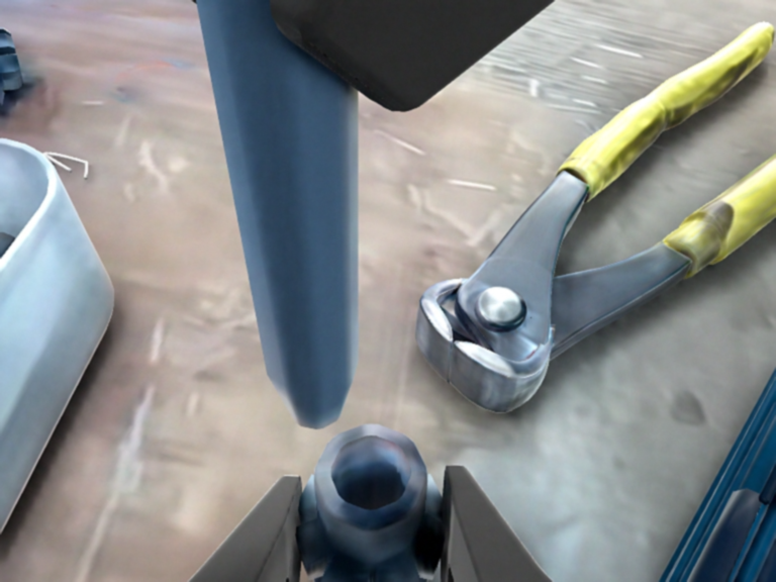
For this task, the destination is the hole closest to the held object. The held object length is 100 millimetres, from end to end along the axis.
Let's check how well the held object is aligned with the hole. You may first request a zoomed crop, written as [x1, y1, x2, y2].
[110, 190, 480, 560]
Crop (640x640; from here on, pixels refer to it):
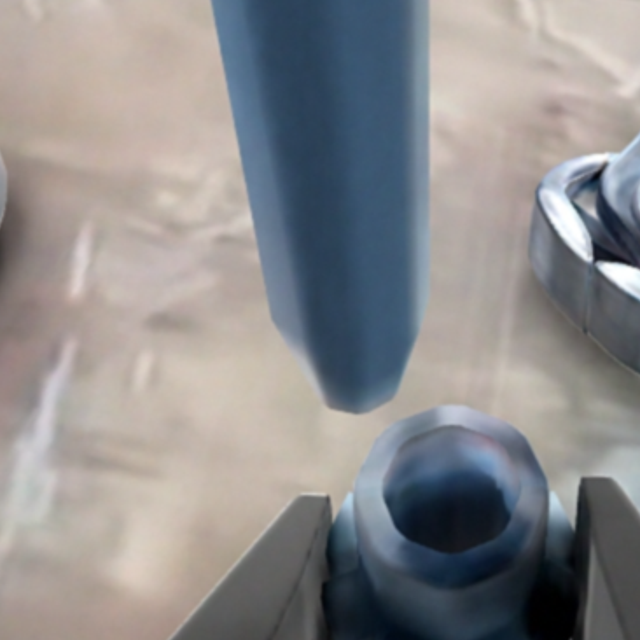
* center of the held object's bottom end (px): [356, 371]
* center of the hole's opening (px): [451, 487]
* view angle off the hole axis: 25 degrees
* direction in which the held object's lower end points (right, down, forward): [-0.02, 0.64, 0.77]
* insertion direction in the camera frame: [-0.02, 0.63, 0.77]
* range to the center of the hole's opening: 9.9 cm
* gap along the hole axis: 11.7 mm
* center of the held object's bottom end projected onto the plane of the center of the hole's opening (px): [364, 448]
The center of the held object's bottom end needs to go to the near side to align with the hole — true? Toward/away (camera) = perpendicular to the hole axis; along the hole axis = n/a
yes
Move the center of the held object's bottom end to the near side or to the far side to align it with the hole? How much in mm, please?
near side, 3.7 mm
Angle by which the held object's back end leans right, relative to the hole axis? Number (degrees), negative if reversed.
0
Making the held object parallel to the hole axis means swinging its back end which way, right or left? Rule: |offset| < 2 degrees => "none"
none
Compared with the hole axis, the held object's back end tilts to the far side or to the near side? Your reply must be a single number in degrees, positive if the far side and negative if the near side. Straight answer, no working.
+1
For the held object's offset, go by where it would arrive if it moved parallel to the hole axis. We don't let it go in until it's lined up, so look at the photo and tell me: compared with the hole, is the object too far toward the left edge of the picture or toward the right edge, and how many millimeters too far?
Toward the left edge, 6.5 mm
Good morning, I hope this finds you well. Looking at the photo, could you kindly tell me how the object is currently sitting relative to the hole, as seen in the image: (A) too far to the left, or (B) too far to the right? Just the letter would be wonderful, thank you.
A
